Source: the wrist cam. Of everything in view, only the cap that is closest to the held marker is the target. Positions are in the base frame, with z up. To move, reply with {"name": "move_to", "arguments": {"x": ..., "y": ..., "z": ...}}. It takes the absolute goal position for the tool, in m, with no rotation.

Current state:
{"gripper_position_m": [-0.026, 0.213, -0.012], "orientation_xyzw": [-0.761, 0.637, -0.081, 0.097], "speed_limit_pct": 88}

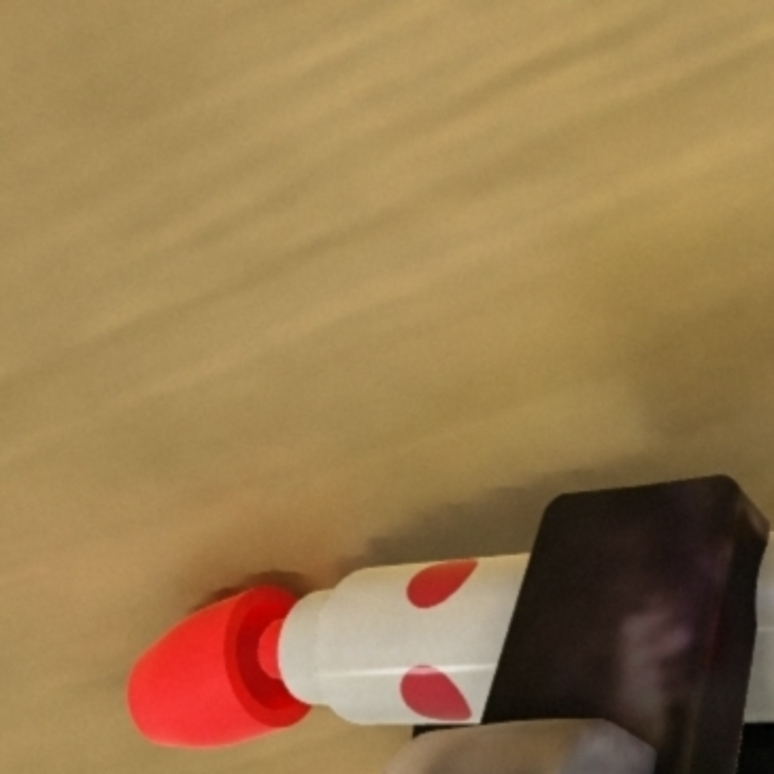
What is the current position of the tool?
[-0.026, 0.213, -0.012]
